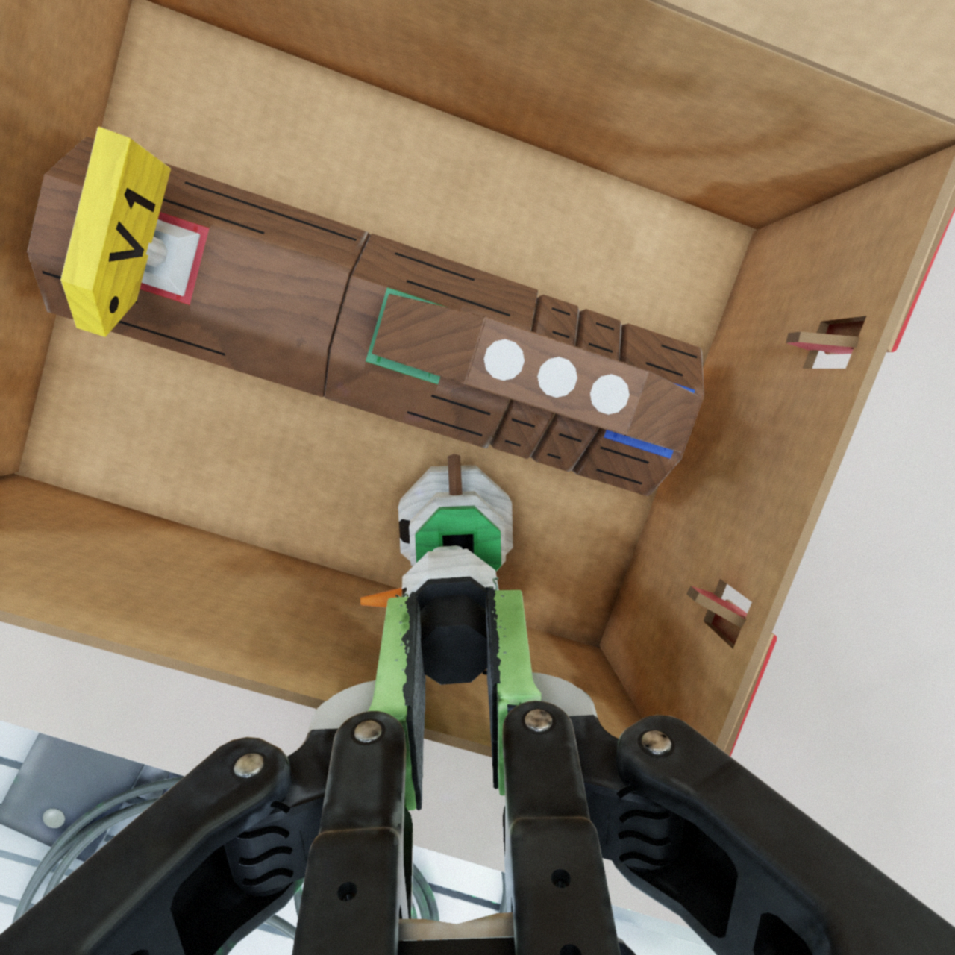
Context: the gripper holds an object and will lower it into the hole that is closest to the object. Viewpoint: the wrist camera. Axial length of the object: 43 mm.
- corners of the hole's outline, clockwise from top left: [440, 534], [475, 532], [476, 567], [441, 568]
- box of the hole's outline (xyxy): [440, 532, 476, 568]
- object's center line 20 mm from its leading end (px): [450, 595]
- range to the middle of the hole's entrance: 19.9 cm
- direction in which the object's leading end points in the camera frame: [-0.07, -0.44, 0.90]
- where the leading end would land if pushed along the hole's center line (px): [447, 549]
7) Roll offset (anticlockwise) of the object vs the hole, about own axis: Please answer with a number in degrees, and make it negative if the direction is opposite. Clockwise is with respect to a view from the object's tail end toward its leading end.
1
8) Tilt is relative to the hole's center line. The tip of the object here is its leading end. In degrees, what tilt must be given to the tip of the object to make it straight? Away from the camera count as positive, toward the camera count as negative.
+17°
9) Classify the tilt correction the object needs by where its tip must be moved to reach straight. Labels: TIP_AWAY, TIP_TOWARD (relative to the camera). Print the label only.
TIP_AWAY
